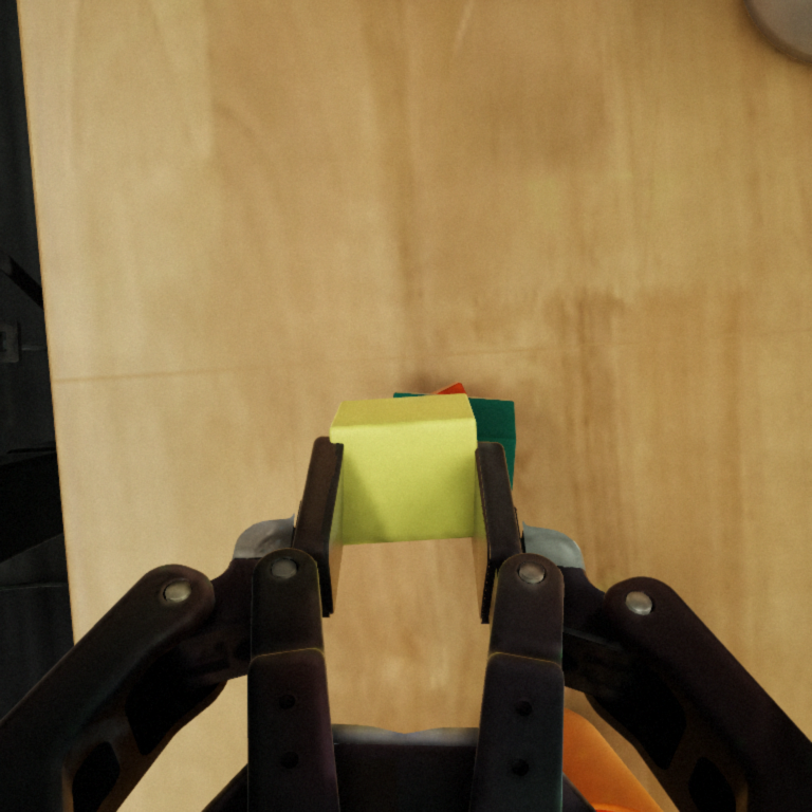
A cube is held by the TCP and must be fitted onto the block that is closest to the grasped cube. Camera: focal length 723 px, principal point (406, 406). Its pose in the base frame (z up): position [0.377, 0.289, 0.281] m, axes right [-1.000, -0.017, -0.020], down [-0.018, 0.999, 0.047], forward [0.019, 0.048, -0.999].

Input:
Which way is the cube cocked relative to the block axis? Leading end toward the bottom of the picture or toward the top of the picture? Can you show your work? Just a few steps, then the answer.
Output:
Leading end at (407, 452)
20 mm back along its center line: (406, 463)
If it were straight, that would be at (405, 461)
The difference has a component of 2.3 px toward the bottom of the picture
At about 4.1 px/mm, that's 2.3 / 4.1 = 0.6 mm
Its rear end leans asin(0.6 / 20) = 2° that way, so its leading end points toward the top of the picture
=> Up
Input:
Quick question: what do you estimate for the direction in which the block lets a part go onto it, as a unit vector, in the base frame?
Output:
[0.00, 0.00, -1.00]
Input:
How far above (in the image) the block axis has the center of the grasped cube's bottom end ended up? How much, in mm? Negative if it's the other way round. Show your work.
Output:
Leading end at (407, 452), block at (451, 461)
Gap along the axis ≈ 20.9 mm
Pushed straight on, it lands at (408, 444)
Its miss has a component of 16.7 px toward the top of the picture
Scale that way ≈ 3.33 px/mm
Offset = 16.7 / 3.33 = 5.0 mm
=> 5.0
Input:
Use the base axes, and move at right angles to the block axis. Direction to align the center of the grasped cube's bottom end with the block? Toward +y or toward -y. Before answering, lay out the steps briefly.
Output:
Move to the right ≈ 12.9 mm, along [-1.00, -0.02, 0.00]
Move toward the bottom of the picture ≈ 5.0 mm, along [-0.02, 1.00, 0.00]
y: 12.9 × -0.02 + 5.0 × 1.0 = 4.7 mm
=> +y
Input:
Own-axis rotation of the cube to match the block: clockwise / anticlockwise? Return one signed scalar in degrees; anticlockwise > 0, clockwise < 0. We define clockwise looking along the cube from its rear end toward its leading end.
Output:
-8
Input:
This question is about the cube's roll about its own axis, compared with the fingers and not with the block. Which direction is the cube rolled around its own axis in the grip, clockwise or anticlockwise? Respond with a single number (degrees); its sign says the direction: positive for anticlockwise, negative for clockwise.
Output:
5
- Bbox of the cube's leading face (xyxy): [340, 392, 473, 511]
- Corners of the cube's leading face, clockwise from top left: (340, 401), (466, 392), (473, 503), (348, 511)
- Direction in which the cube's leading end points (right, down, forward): [0.01, -0.08, 1.00]
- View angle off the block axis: 7 degrees
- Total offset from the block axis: 13.8 mm
